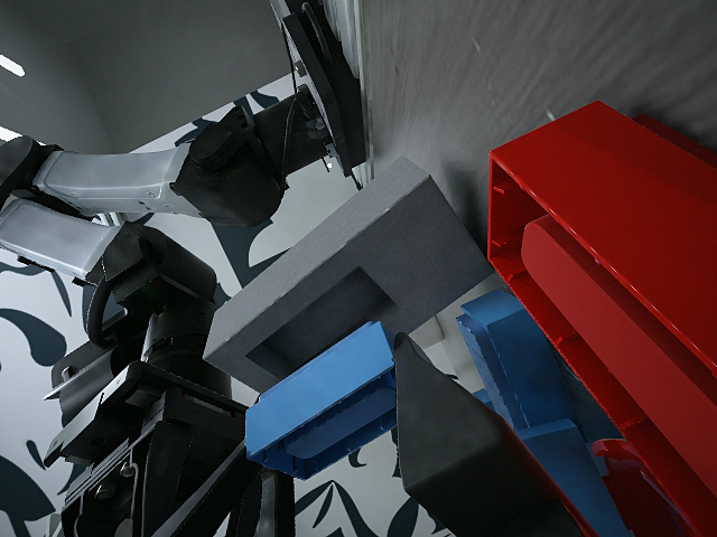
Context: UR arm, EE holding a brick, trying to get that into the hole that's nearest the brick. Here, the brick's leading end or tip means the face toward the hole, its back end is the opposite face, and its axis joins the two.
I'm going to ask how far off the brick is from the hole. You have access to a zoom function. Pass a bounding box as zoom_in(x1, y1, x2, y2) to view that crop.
zoom_in(160, 140, 470, 450)
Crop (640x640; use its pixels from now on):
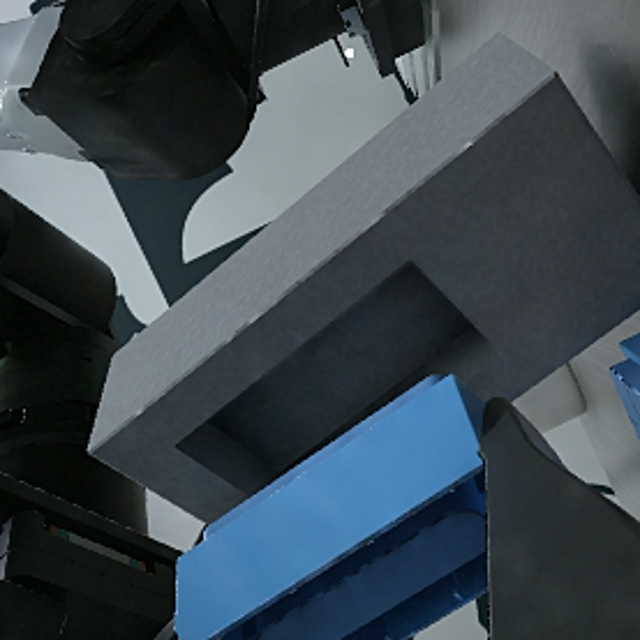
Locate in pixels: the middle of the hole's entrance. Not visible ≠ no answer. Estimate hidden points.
(340, 399)
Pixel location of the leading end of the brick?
(356, 481)
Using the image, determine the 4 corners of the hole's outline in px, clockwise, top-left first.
(173, 446), (410, 258), (502, 354), (282, 517)
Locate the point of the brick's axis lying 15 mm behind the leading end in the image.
(370, 549)
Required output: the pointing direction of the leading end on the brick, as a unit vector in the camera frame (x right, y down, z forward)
[-0.22, -0.57, 0.79]
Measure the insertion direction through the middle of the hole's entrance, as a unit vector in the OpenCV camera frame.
[-0.19, -0.49, 0.85]
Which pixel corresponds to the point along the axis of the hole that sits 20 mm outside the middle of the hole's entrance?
(351, 466)
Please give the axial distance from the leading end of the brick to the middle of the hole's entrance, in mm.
20
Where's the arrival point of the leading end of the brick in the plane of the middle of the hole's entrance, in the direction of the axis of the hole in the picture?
(344, 413)
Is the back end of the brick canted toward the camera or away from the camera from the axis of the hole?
Away
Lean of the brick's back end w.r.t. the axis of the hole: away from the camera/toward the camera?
Away
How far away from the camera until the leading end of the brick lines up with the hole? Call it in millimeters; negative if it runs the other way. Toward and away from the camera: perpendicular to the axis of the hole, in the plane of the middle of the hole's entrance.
-4
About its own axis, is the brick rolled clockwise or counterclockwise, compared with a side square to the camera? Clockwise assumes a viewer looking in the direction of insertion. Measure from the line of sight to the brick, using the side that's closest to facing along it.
Counterclockwise
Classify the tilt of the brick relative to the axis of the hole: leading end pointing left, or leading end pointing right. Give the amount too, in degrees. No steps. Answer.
1° left
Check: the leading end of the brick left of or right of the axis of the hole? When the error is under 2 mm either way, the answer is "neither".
neither
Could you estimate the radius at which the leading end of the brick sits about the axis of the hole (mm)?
4
